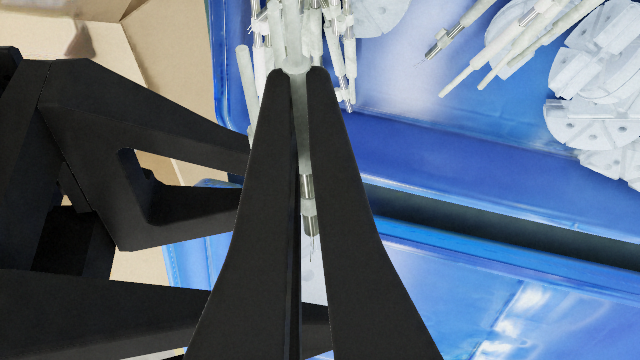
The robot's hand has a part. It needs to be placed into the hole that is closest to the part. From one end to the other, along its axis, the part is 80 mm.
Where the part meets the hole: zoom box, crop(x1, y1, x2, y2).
crop(260, 160, 440, 340)
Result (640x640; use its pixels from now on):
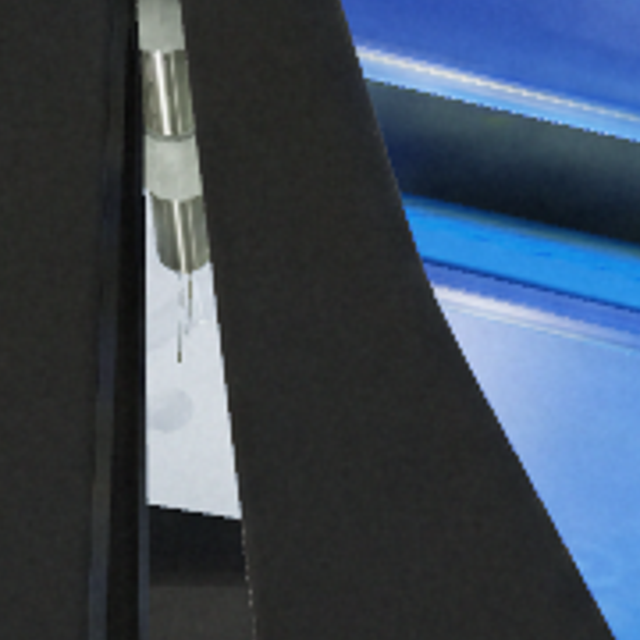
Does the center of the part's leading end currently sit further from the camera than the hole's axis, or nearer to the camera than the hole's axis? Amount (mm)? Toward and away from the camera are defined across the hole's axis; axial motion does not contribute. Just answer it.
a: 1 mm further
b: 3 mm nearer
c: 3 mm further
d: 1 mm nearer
b
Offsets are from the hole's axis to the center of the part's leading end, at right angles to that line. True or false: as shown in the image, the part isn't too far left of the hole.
True
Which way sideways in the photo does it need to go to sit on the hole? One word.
left
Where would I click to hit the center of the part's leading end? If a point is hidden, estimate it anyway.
x=184, y=348
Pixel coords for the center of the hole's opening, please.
x=167, y=412
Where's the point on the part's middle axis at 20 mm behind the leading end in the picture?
x=165, y=167
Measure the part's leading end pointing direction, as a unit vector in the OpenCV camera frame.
[0.04, 0.60, 0.80]
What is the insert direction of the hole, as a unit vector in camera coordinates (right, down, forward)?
[0.07, 0.61, 0.79]
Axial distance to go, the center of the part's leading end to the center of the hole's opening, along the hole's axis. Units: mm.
12 mm
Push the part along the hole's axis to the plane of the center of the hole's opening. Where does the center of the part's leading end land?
x=198, y=444
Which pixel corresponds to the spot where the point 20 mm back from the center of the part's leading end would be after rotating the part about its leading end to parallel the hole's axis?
x=157, y=163
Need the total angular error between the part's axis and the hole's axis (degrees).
2°
